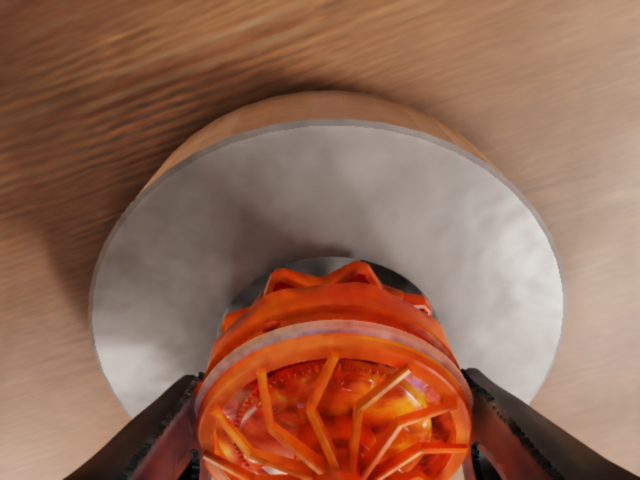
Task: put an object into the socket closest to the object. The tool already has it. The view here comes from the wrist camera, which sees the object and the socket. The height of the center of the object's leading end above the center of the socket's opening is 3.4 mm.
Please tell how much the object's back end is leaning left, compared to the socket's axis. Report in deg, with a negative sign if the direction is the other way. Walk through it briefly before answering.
Leading end at [330, 351]
20 mm back along its center line: [333, 426]
If it were straight, that would be at [334, 424]
The difference has a component of 0.9 px left
At about 5.32 px/mm, that's 0.9 / 5.32 = 0.2 mm
Its back end leans asin(0.2 / 20) = 1° that way, so its leading end points right
=> 1

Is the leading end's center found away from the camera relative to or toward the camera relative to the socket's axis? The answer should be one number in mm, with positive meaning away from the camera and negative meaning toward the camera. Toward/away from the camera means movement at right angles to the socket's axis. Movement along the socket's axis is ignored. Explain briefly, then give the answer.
Leading end at [330, 351], socket at [329, 353]
Gap along the axis ≈ 3.4 mm
Pushed straight in, it lands at [329, 340]
Its miss has a component of 12.5 px toward the camera
Scale that way ≈ 3.28 px/mm
Offset = 12.5 / 3.28 = 3.8 mm
=> -3.8

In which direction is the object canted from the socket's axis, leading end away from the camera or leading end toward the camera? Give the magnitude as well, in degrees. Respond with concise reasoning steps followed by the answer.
Leading end at [330, 351]
20 mm back along its center line: [333, 426]
If it were straight, that would be at [334, 424]
The difference has a component of 1.7 px away from the camera
At about 3.65 px/mm, that's 1.7 / 3.65 = 0.5 mm
Its back end leans asin(0.5 / 20) = 1° that way, so its leading end points toward the camera
=> 1° toward

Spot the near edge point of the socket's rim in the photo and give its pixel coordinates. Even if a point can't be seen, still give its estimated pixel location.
[323, 257]

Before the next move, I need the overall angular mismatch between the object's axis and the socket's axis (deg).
1
